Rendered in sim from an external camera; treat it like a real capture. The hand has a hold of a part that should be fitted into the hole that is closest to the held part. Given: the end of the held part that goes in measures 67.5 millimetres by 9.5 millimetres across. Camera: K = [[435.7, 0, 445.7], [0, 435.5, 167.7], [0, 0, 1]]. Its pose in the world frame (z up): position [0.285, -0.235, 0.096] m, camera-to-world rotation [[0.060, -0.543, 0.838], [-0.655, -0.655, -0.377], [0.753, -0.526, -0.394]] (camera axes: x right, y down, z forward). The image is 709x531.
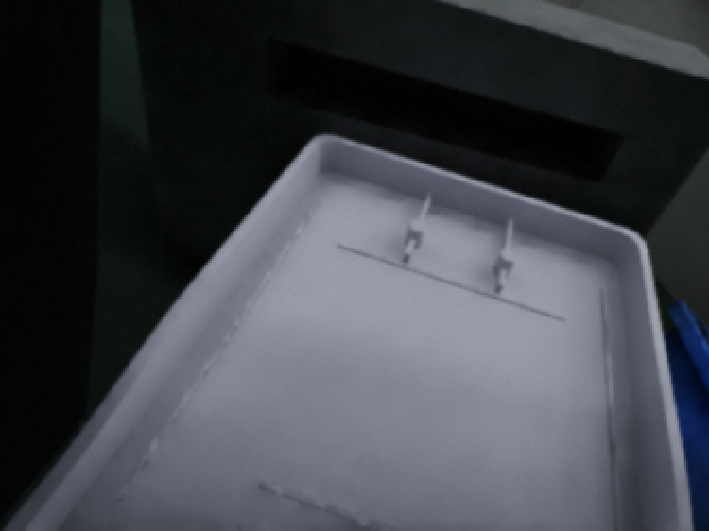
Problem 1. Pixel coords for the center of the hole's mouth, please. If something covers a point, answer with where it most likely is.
(446, 115)
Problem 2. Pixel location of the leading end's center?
(474, 196)
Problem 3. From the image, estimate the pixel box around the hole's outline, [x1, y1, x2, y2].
[264, 36, 626, 183]
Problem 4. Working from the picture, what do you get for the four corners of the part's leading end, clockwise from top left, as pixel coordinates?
(322, 129), (641, 231), (619, 260), (321, 165)
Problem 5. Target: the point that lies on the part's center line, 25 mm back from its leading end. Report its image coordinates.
(446, 298)
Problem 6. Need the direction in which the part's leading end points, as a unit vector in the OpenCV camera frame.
[0.22, -0.60, 0.77]
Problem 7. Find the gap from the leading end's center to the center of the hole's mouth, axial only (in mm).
5.0
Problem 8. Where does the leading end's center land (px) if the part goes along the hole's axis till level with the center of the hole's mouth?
(474, 182)
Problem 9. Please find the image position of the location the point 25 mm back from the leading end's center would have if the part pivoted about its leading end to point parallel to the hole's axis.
(473, 292)
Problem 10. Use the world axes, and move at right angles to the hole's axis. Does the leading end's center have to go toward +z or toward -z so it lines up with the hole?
+z
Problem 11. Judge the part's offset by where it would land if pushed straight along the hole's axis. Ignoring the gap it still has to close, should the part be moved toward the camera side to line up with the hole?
Yes
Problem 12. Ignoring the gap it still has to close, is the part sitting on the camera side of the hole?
No
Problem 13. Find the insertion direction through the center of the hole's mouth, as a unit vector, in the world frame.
[1.00, 0.01, 0.00]
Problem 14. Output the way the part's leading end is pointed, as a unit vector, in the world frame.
[0.98, -0.04, 0.18]
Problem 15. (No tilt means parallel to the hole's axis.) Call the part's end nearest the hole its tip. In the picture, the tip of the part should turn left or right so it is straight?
left
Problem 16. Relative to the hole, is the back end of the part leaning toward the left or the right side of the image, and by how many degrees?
Toward the left side, 10 degrees
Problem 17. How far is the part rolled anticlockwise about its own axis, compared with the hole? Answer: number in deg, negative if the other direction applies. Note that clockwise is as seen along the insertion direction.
2
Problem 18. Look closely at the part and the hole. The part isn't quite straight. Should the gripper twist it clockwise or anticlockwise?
clockwise
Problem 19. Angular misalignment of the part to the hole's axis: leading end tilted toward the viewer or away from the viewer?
Toward
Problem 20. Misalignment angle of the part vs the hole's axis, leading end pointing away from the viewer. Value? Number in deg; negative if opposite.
-5
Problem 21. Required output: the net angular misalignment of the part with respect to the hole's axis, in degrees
11
